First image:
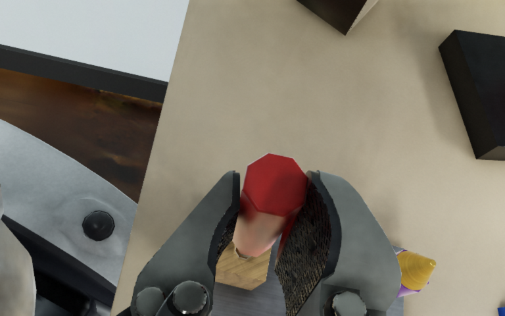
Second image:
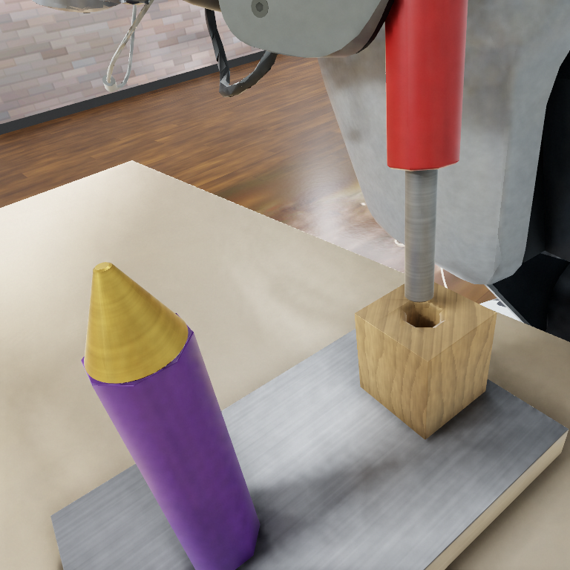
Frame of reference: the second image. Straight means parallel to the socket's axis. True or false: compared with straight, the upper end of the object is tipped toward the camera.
False
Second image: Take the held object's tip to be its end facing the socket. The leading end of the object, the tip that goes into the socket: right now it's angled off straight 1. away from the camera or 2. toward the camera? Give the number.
2
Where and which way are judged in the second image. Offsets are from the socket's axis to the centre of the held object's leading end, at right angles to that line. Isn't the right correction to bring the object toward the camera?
Yes
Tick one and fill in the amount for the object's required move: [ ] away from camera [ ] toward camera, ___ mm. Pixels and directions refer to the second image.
Toward camera, 1.4 mm
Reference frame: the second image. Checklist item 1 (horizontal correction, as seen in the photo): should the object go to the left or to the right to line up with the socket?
Right
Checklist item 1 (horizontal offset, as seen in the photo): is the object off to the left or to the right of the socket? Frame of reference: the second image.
Left
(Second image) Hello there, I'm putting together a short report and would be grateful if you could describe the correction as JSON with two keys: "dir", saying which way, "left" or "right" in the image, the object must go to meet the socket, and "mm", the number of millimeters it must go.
{"dir": "right", "mm": 1.4}
